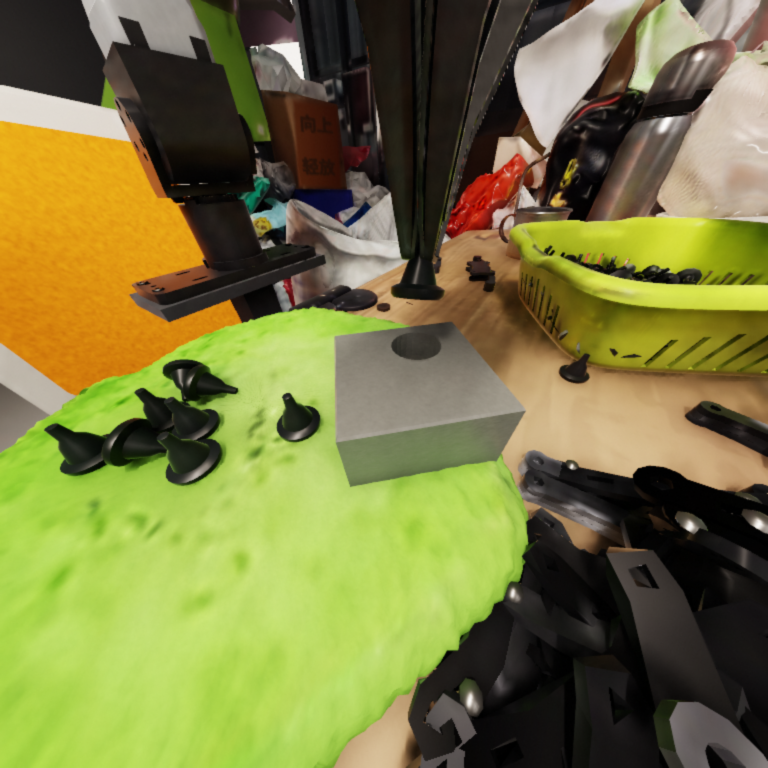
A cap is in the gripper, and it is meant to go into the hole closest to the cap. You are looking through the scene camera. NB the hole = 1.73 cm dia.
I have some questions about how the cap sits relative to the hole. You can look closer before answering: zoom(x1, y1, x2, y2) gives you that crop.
zoom(330, 230, 510, 410)
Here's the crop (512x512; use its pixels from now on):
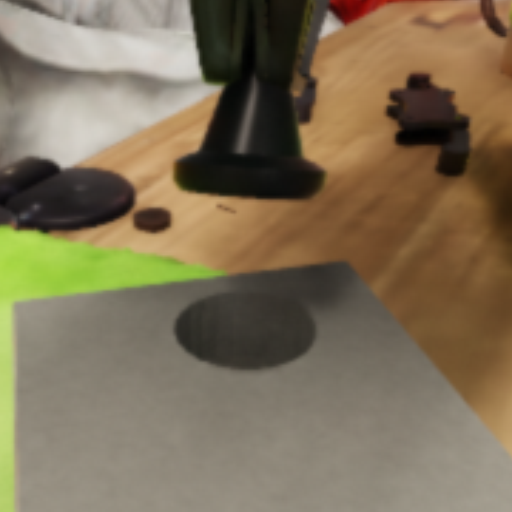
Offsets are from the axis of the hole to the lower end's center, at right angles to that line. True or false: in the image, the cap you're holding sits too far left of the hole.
True
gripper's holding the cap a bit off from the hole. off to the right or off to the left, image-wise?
to the left
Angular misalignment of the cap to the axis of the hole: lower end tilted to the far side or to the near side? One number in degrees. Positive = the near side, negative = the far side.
+19
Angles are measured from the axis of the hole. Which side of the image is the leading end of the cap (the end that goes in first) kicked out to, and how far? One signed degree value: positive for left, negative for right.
3°
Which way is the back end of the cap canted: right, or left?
It's canted right.
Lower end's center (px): (246, 193)
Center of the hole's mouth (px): (244, 327)
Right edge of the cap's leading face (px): (322, 199)
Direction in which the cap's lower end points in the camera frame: [-0.06, 0.91, 0.41]
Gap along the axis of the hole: 16.9 mm
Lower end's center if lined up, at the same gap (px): (253, 191)
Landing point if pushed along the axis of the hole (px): (238, 330)
